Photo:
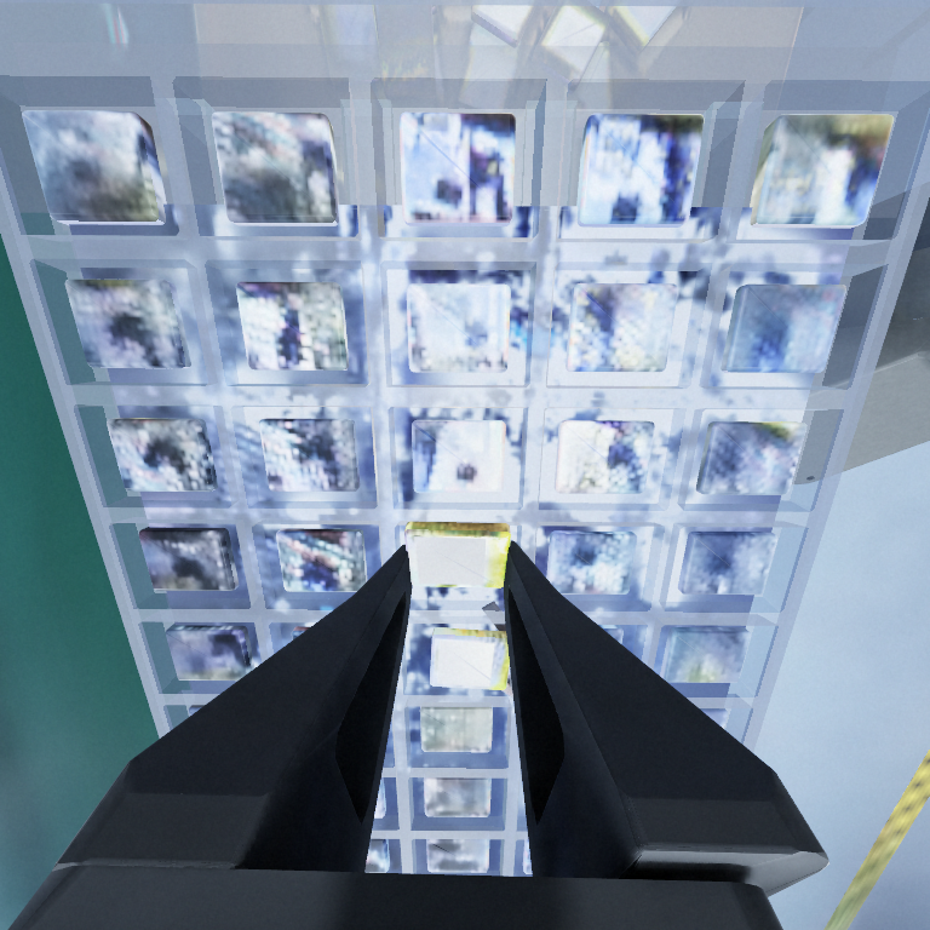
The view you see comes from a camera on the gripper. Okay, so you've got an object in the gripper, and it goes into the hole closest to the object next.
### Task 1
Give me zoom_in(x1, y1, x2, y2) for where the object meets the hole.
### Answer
zoom_in(330, 430, 580, 680)
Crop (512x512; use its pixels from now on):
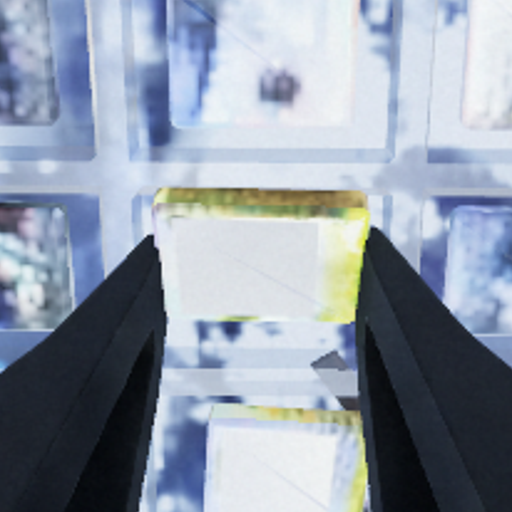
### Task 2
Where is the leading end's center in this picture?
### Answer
(261,245)
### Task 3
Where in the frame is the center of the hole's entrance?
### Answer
(261,285)
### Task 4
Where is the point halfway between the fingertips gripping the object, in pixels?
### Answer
(262,257)
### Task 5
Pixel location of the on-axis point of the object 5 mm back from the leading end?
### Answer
(260,269)
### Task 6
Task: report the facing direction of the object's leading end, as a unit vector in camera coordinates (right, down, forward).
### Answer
[0.02, -0.54, 0.84]
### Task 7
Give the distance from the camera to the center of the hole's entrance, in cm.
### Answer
12.9 cm
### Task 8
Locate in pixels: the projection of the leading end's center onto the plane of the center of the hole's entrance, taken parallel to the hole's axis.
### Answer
(263,213)
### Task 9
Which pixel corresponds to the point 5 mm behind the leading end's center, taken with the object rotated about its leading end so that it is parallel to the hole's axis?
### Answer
(260,261)
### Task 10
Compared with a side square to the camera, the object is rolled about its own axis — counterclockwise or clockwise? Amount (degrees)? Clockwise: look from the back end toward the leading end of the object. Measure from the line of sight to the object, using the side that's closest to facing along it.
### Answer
Counterclockwise, 1.8°
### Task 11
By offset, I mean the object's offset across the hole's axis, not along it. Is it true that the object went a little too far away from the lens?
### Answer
No
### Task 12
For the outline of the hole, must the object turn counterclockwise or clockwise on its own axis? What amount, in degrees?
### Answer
Counterclockwise, 0.5°
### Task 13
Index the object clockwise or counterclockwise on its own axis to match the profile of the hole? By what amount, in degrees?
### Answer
Counterclockwise, 0.5°
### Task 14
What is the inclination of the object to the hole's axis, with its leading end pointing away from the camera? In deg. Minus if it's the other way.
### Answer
-17.8
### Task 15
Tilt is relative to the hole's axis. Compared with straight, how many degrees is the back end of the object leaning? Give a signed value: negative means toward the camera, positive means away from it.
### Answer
+17.8°
